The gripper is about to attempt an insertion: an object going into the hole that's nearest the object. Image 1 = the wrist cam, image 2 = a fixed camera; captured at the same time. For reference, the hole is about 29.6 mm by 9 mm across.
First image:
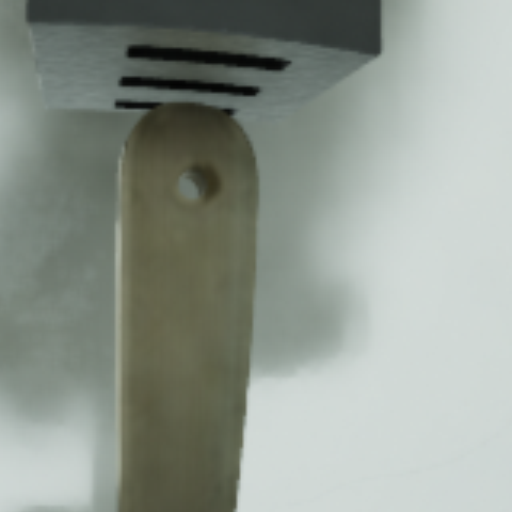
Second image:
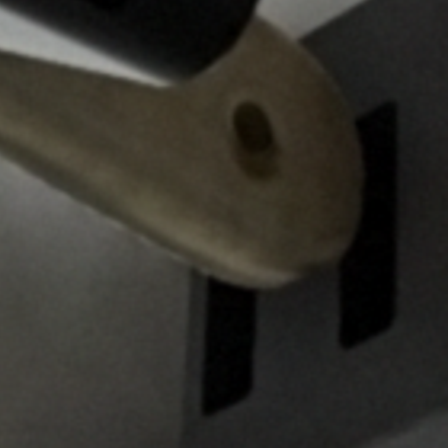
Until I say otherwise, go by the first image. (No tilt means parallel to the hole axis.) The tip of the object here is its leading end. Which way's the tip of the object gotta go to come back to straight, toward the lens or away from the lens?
Toward

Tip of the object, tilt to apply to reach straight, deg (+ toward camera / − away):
4°
